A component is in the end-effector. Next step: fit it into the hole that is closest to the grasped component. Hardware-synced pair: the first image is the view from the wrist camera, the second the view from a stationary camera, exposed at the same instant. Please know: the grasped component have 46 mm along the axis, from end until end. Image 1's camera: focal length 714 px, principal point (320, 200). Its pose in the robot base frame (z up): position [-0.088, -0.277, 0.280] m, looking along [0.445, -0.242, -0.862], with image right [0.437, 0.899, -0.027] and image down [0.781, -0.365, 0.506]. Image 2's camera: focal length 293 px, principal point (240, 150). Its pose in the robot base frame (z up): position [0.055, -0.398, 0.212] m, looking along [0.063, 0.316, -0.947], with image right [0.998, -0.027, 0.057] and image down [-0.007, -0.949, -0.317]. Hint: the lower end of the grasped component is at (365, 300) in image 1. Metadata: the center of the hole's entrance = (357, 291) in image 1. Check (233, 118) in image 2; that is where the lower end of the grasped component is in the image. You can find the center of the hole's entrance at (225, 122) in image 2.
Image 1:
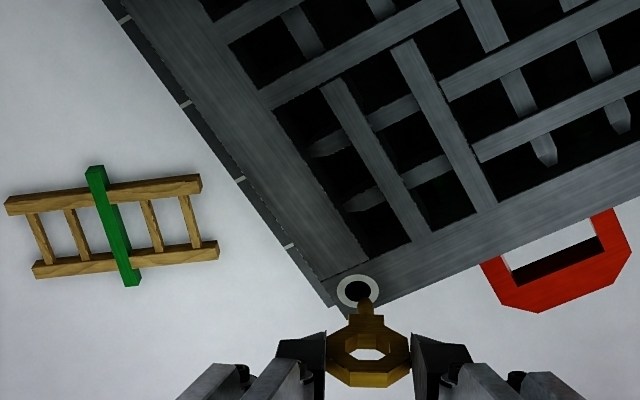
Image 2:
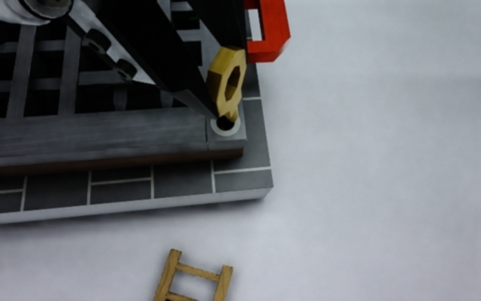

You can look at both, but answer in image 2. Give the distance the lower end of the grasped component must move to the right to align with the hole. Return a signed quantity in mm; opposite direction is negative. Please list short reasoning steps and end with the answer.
Leading end at (233, 118), hole at (225, 122)
Gap along the axis ≈ 1.6 mm
Pushed straight in, it lands at (232, 120)
Its miss has a component of 7.3 px to the right
Scale that way ≈ 1.98 px/mm
Offset = 7.3 / 1.98 = 3.7 mm
=> -3.7
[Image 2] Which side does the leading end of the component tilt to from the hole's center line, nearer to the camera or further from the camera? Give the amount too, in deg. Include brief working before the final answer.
If it were straight, the component would be seen about 25° from end-on
It's seen about 28° from end-on
Its tail end leans 28 - 25 = 3° further from the camera, so its leading end points nearer to the camera
=> Nearer, 3°
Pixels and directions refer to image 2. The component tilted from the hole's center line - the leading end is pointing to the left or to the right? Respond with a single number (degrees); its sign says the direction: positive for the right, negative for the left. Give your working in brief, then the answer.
Leading end at (233, 118)
30 mm back along its center line: (226, 85)
If it were straight, that would be at (235, 87)
The difference has a component of 9.1 px to the left
At about 2.47 px/mm, that's 9.1 / 2.47 = 3.7 mm
Its tail end leans asin(3.7 / 30) = 7° that way, so its leading end points to the right
=> 7
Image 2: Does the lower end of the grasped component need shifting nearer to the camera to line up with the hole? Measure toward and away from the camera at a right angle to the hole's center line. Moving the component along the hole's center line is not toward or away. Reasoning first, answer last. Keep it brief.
Image 2: leading end at (233, 118), hole at (225, 122)
Image 1: leading end at (365, 300), hole at (357, 291)
Let g be the gap along the axis, d the offset away from image 2's camera, and s the offset to the right in image 2
s ≈ 3.7 mm
In image 2 it looks 1.7 mm out along the axis: 0.41 g + 0.91 d - 0.03 s = 1.7
In image 1 it looks 3.4 mm out along the axis: 0.61 g - 0.26 d + 0.75 s = 3.4
Solving: g = 1.6 mm, d = 1.3 mm
=> Yes
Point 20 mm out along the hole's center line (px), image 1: (358, 328)
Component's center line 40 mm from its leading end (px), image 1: (367, 368)
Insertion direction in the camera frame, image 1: [0.03, -0.51, 0.86]
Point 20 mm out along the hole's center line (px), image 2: (225, 103)
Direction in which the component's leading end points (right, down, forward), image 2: [0.06, 0.36, 0.93]
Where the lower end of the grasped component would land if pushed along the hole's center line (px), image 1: (364, 297)
